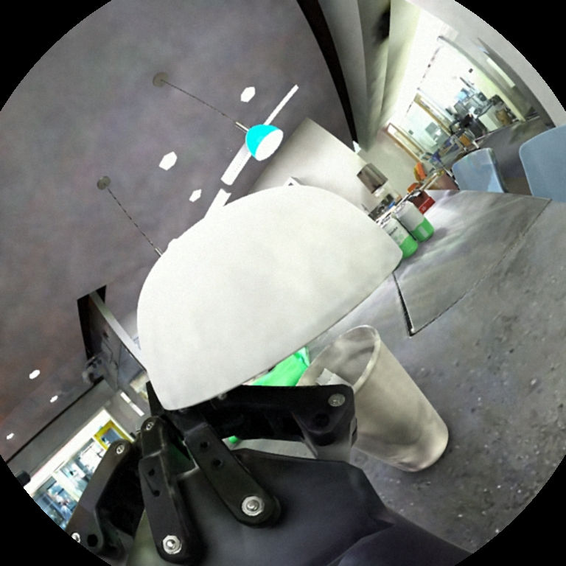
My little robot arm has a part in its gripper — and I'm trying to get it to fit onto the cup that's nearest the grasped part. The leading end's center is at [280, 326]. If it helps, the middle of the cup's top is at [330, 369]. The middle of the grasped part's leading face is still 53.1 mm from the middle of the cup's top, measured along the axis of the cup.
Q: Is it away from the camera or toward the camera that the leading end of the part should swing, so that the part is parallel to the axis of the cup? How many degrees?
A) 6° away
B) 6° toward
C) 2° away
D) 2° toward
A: C

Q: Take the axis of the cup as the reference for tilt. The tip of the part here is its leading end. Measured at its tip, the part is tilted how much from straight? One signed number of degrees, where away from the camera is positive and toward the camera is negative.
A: -2°

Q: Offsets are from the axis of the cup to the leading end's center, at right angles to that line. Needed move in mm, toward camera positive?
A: -18.3 mm

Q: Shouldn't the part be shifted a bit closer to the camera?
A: No

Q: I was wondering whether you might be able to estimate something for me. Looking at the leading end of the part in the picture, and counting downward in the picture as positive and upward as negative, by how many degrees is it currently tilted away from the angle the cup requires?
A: +14°

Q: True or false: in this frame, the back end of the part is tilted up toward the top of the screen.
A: True

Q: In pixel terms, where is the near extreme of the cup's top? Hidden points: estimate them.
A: [353, 389]

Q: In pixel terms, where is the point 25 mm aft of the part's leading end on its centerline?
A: [259, 294]

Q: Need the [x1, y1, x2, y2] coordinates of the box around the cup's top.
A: [289, 324, 377, 419]

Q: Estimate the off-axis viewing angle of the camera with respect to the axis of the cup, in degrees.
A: 66

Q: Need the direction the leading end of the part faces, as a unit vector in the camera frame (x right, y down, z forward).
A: [0.55, 0.83, -0.06]

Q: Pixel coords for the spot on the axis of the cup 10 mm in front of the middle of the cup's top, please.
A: [321, 361]

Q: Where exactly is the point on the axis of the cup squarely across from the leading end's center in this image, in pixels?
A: [279, 323]

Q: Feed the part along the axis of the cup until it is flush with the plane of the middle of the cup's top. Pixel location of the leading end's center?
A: [337, 376]
